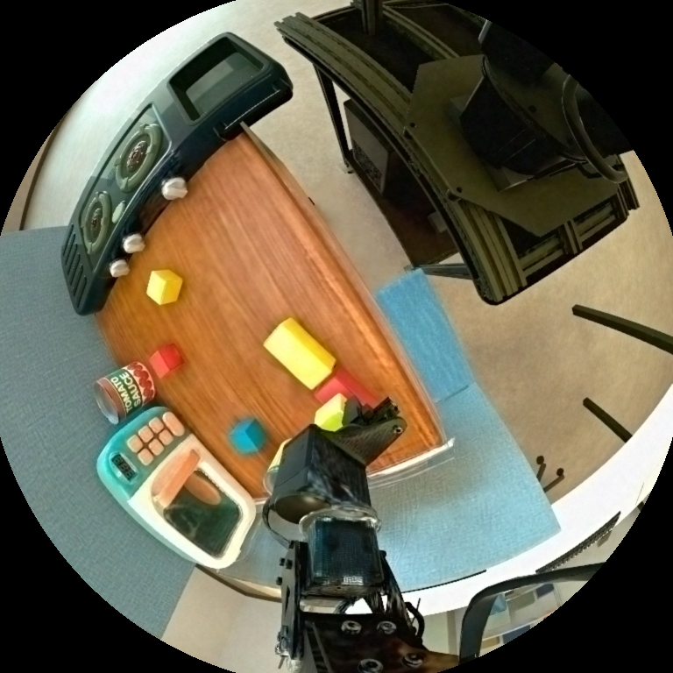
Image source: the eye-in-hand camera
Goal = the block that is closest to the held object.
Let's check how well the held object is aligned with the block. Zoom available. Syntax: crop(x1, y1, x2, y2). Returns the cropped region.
crop(280, 280, 450, 450)
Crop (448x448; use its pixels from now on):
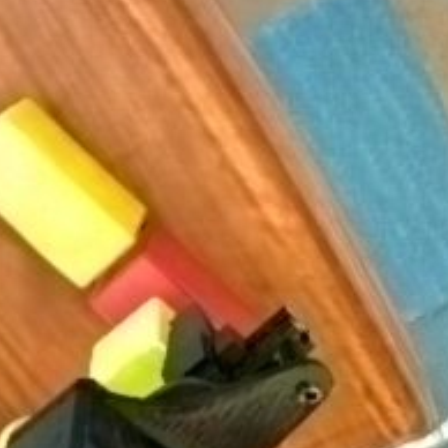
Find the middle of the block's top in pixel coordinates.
[178, 336]
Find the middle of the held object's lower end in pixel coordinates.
[153, 348]
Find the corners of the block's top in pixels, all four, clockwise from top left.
[84, 303], [142, 251], [270, 365], [210, 409]
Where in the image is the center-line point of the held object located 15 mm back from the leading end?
[153, 372]
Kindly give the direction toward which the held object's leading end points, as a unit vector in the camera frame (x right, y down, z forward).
[0.01, -0.22, 0.97]
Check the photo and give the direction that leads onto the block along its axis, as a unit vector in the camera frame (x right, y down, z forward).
[0.14, -0.27, 0.95]
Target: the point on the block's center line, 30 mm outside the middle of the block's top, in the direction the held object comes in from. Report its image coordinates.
[169, 388]
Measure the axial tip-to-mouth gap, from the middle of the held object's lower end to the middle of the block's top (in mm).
8.5
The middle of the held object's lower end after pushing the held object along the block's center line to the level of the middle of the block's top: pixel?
[156, 334]
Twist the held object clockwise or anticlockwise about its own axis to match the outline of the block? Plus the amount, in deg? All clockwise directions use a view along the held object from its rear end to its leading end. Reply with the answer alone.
3° anticlockwise
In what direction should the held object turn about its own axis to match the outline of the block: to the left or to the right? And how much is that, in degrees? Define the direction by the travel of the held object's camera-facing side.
3° left
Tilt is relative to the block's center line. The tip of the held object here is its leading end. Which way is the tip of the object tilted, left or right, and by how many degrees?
Left, 7 degrees
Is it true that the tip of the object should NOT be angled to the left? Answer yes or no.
yes
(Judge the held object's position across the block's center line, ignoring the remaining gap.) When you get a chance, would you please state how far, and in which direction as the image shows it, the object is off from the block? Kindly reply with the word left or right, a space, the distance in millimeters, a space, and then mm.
left 7.5 mm
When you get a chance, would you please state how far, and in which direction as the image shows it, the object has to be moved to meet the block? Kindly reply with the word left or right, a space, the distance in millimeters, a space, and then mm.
right 7.5 mm
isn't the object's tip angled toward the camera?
no
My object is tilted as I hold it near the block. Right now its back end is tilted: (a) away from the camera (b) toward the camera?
b
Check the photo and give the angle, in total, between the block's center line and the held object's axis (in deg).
8
